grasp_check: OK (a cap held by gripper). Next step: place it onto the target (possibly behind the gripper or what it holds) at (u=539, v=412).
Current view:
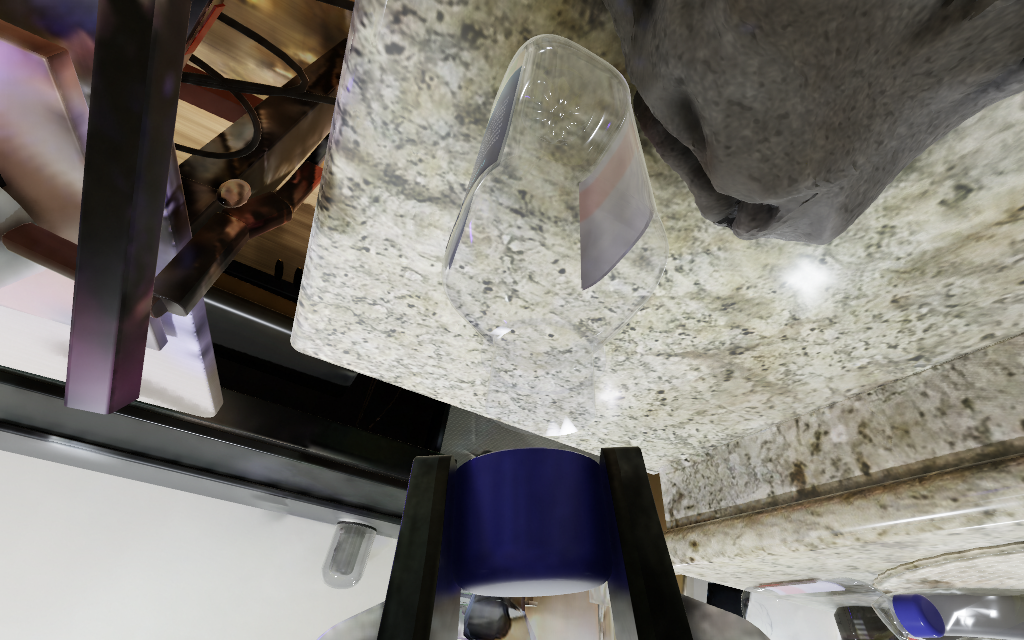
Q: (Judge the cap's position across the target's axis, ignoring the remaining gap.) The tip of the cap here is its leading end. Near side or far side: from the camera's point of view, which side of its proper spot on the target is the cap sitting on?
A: Far side
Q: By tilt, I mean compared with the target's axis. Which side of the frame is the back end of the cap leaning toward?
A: Right
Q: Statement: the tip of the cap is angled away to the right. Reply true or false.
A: false
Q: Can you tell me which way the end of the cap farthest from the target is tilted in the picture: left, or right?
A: Right
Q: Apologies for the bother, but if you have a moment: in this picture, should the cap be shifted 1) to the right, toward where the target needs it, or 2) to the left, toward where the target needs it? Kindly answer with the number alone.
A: 1
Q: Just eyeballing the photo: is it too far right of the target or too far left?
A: It's too far left.
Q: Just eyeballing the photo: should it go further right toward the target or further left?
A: It should go further right.
